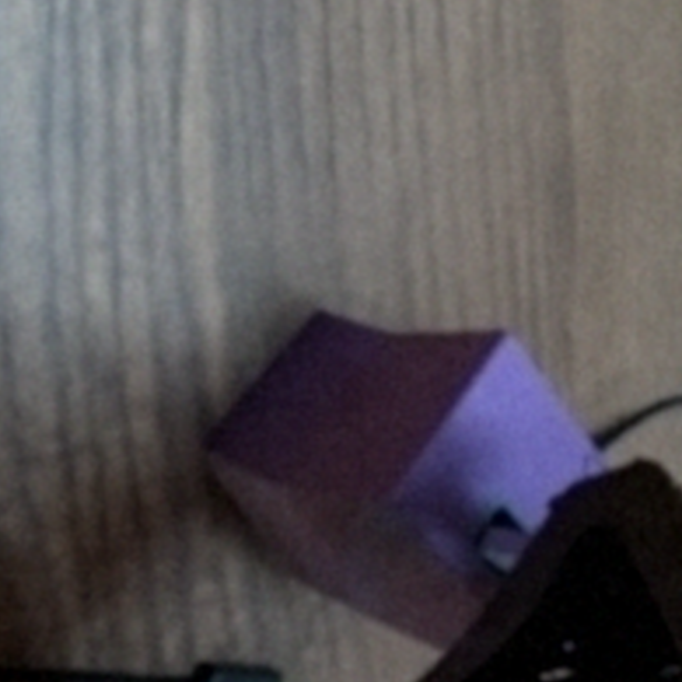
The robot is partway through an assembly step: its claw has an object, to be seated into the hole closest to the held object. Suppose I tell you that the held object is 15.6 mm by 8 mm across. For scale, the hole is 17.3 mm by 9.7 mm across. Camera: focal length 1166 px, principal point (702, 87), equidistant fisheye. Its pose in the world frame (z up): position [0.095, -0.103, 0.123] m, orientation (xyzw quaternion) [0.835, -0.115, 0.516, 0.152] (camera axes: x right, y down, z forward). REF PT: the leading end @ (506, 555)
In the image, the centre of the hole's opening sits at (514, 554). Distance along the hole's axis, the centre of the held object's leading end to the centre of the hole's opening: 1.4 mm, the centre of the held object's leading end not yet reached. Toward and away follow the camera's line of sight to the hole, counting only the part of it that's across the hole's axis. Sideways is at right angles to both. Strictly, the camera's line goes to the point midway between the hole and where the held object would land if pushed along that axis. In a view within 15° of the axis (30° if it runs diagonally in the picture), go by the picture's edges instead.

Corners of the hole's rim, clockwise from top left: (500, 500), (553, 562), (527, 607), (471, 546)
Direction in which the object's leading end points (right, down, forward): [-0.82, 0.16, 0.55]
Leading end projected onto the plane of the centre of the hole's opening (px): (500, 554)
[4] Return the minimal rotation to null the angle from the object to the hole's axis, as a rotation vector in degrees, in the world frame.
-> [0, 0, 0]
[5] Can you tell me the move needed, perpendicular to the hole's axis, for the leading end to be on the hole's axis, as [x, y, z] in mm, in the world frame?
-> [2.5, -1.9, 0.8]
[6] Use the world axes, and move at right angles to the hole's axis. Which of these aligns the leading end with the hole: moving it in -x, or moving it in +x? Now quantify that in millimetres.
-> 2.5 mm +x
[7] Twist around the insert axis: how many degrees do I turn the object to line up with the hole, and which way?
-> 11°, clockwise
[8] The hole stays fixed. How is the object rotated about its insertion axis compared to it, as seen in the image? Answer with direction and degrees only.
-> counterclockwise 11 degrees
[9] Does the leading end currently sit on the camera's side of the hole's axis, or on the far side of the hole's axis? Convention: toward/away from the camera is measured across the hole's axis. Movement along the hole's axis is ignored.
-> Camera's side
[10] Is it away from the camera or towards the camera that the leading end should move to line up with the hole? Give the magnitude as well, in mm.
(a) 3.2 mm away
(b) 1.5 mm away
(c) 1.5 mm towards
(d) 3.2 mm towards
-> a
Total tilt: 0°
